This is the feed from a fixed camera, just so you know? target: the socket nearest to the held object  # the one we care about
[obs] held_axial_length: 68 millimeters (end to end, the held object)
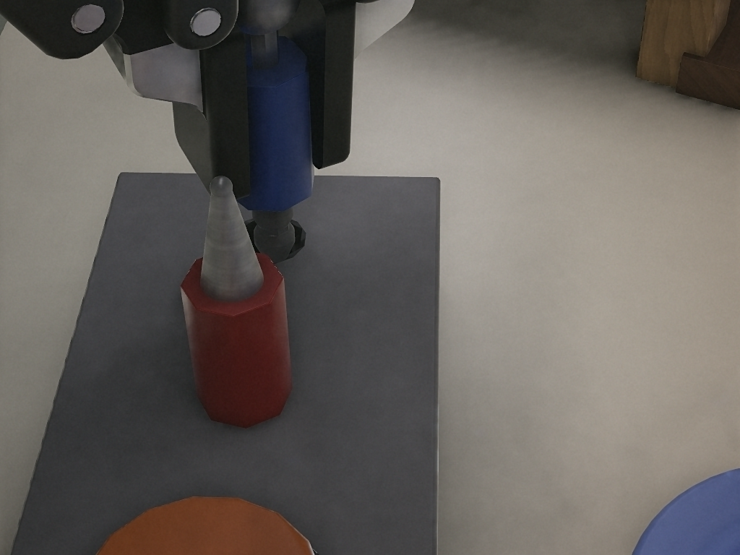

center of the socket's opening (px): (268, 238)
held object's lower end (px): (275, 255)
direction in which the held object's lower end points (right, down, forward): [0.00, 0.73, 0.68]
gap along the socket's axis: 3.2 mm
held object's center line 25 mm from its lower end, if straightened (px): (267, 155)
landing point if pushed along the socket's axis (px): (276, 267)
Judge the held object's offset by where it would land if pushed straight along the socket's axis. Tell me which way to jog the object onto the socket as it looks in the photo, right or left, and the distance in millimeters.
Left, 1.1 millimeters
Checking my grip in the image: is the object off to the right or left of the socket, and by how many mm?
Right, 1.1 mm
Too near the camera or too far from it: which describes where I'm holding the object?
Too near the camera.
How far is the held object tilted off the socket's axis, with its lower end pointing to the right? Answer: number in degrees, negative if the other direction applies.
-1
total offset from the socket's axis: 8.8 mm
